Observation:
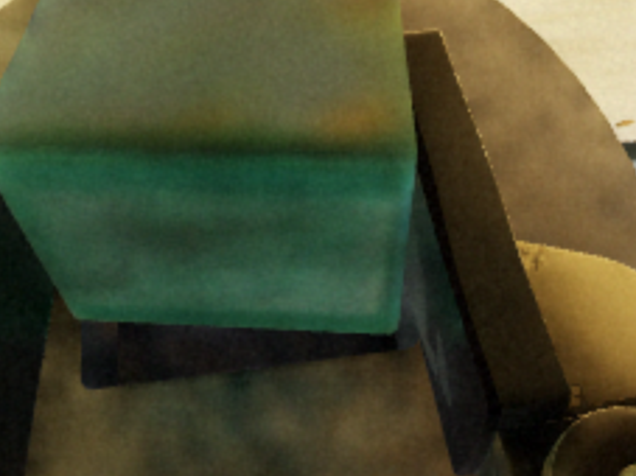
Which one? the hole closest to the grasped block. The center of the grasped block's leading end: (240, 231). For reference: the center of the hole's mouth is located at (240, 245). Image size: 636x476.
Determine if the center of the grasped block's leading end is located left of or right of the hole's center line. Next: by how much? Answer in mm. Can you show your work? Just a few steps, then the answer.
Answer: Leading end at (240, 231), hole at (240, 245)
Gap along the axis ≈ 4.7 mm
Pushed straight in, it lands at (242, 238)
Its miss has a component of 2.4 px right
Scale that way ≈ 7.14 px/mm
Offset = 2.4 / 7.14 = 0.3 mm
Answer: Right, 0.3 mm
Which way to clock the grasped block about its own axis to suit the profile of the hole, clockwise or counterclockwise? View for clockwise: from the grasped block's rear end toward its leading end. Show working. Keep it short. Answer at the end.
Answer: Across its leading end, its midline runs from (97, 226) to (390, 236)
Matched to the hole, that would run from (93, 249) to (386, 212)
So it's rolled about 10° clockwise
Answer: Counterclockwise
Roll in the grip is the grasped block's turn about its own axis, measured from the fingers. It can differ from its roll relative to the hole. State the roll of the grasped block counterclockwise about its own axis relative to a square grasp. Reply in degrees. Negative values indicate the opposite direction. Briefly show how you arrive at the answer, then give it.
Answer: Across its leading end, its midline runs from (97, 226) to (390, 236)
Square in the fingers, that would run from (93, 247) to (387, 215)
So it's rolled about 9° clockwise
Answer: -9
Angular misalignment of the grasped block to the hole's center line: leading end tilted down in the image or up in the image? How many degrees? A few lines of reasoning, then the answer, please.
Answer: Leading end at (240, 231)
30 mm back along its center line: (215, 85)
If it were straight, that would be at (221, 161)
The difference has a component of 80.9 px up in the image
At about 9.37 px/mm, that's 80.9 / 9.37 = 8.6 mm
Its rear end leans asin(8.6 / 30) = 17° that way, so its leading end points down in the image
Answer: Down, 17°
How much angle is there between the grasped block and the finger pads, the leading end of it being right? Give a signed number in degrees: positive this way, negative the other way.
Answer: -1
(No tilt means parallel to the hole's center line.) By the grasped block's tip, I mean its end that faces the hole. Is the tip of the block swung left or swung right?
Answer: It's swung right.
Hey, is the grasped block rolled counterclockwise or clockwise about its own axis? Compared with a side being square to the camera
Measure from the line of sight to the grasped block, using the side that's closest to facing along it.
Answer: Clockwise
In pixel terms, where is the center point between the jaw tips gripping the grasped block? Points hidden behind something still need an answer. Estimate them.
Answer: (208, 99)
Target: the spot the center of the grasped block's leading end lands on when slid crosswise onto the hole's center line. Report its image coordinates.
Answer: (238, 238)
